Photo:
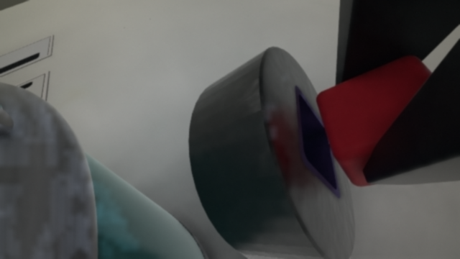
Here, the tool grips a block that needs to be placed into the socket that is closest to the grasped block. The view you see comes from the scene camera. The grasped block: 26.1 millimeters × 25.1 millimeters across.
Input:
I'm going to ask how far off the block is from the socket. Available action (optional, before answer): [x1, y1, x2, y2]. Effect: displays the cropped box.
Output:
[240, 39, 460, 259]
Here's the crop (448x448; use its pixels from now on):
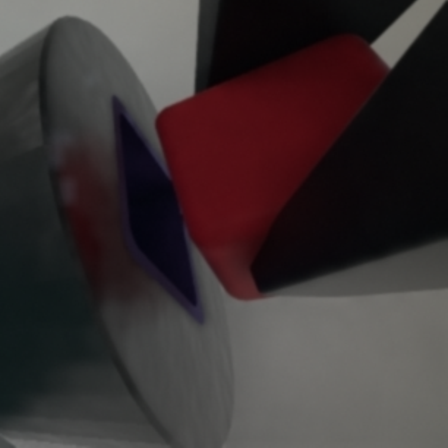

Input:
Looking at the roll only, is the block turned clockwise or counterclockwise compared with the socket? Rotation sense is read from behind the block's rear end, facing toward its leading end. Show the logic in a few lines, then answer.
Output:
Across its leading end, its midline runs from (171, 153) to (212, 278)
Matched to the socket, that would run from (172, 155) to (211, 277)
So it's rolled about 3° counterclockwise
Answer: Counterclockwise

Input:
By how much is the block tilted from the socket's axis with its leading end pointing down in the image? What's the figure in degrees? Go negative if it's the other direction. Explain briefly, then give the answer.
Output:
Leading end at (189, 208)
10 mm back along its center line: (260, 188)
If it were straight, that would be at (261, 191)
The difference has a component of 2.8 px up in the image
At about 6.83 px/mm, that's 2.8 / 6.83 = 0.4 mm
Its rear end leans asin(0.4 / 10) = 2° that way, so its leading end points down in the image
Answer: 2

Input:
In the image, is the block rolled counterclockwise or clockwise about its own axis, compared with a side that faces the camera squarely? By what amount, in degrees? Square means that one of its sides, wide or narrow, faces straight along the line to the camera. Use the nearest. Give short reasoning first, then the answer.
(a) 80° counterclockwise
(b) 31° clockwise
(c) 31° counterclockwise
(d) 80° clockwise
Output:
Across its leading end, its midline runs from (171, 153) to (212, 278)
Square to the camera, that would run from (162, 140) to (219, 282)
So it's rolled about 31° clockwise
Answer: b

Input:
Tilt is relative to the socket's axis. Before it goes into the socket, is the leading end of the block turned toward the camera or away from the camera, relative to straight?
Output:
toward

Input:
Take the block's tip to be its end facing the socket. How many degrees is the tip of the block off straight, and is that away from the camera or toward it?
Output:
5°, toward the camera

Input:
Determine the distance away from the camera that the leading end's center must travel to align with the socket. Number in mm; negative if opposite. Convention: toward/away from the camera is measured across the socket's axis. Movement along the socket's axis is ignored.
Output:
1.4

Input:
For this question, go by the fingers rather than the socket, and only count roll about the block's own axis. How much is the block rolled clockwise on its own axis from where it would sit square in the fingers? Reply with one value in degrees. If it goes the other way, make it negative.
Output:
-1

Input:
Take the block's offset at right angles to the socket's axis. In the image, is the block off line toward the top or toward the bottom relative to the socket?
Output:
Toward the bottom

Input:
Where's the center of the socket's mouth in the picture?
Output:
(158, 208)

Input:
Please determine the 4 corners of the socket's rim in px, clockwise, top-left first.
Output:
(118, 106), (176, 188), (199, 311), (131, 241)

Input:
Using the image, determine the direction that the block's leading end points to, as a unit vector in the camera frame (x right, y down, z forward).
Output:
[-0.79, 0.34, 0.51]

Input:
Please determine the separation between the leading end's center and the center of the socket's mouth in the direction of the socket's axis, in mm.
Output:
5.0

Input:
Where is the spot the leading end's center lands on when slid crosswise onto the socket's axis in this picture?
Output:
(188, 201)

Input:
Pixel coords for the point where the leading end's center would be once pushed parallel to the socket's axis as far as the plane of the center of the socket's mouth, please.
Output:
(159, 216)

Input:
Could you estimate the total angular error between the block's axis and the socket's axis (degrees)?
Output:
6
